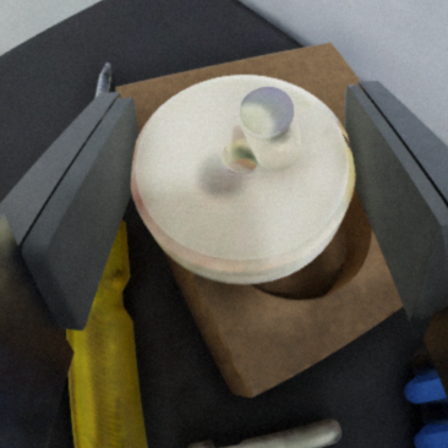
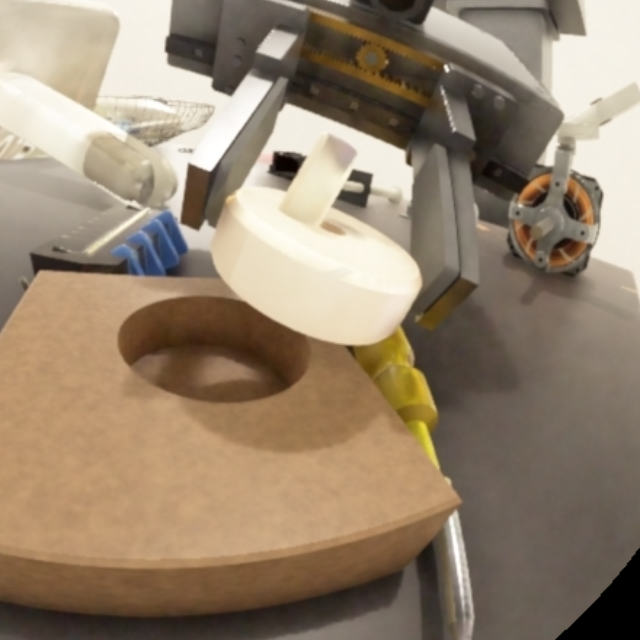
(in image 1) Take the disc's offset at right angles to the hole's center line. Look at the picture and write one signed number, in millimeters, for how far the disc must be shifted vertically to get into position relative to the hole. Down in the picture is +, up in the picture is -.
-2 mm
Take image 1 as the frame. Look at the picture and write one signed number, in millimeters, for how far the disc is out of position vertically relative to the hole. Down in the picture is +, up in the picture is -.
+2 mm
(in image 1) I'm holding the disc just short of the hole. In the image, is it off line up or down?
down
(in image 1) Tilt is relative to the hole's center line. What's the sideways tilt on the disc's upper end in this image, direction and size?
Left, 14°
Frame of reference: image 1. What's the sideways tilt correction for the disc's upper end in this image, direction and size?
Right, 14°
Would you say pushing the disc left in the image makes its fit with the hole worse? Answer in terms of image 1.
Yes
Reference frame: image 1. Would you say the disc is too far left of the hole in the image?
Yes
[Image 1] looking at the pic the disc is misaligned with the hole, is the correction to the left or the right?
to the right
